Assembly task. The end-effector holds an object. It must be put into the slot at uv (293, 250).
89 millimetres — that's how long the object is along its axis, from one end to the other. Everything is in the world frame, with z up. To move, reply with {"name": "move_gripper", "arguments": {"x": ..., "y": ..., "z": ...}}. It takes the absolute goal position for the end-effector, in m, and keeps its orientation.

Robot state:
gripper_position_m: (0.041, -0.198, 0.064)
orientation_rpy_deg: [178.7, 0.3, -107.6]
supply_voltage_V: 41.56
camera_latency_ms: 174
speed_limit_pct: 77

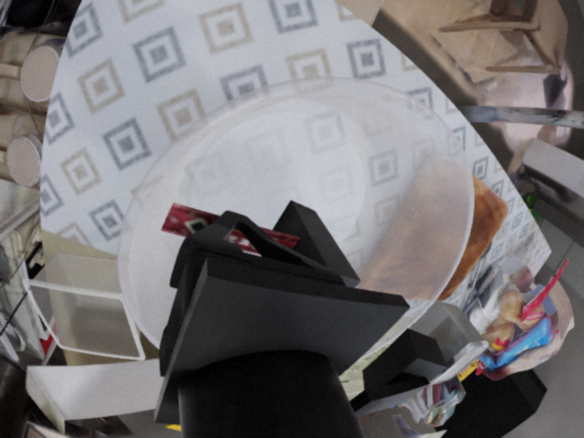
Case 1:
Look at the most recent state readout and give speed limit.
77%

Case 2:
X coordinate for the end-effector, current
0.041 m
